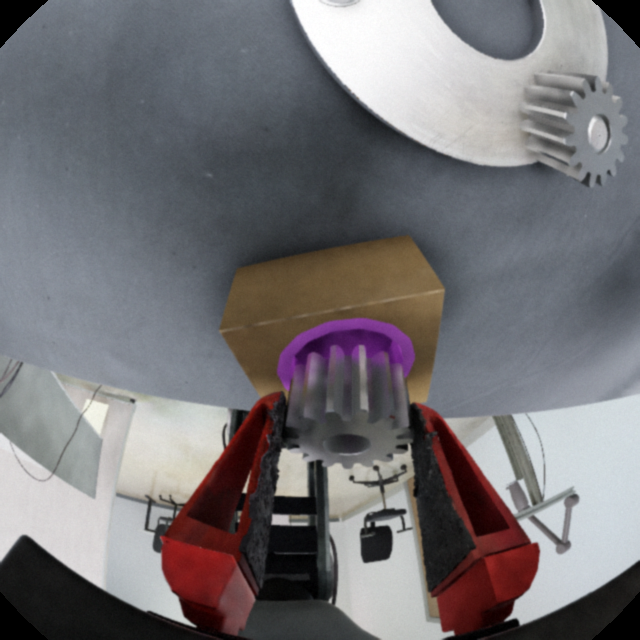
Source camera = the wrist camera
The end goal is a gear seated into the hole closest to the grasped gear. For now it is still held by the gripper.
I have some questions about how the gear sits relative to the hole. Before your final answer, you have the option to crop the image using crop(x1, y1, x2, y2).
crop(260, 320, 450, 510)
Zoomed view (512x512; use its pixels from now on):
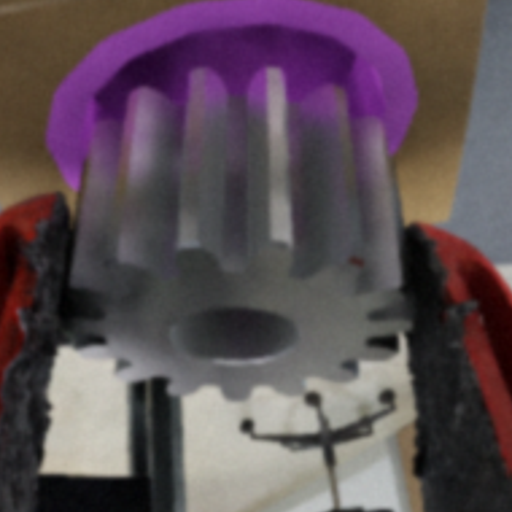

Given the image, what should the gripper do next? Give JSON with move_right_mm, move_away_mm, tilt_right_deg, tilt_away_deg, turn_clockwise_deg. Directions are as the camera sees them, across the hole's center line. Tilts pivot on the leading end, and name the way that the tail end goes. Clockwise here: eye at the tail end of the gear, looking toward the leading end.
{"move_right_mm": 0.3, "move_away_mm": 0.6, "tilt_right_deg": 7, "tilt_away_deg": 4, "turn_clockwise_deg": 0}
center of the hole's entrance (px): (235, 134)
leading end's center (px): (238, 174)
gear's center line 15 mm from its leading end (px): (237, 267)
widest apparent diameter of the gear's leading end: 308 px
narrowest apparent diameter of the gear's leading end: 191 px
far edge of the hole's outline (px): (247, 213)
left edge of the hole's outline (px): (84, 156)
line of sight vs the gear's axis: 52.0 degrees
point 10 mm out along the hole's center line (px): (244, 192)
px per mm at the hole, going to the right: 7.0
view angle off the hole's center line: 53.0 degrees

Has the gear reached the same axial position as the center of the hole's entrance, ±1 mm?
no
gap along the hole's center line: 0.007 m
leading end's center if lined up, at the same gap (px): (241, 176)
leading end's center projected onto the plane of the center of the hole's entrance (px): (232, 132)
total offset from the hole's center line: 0.001 m
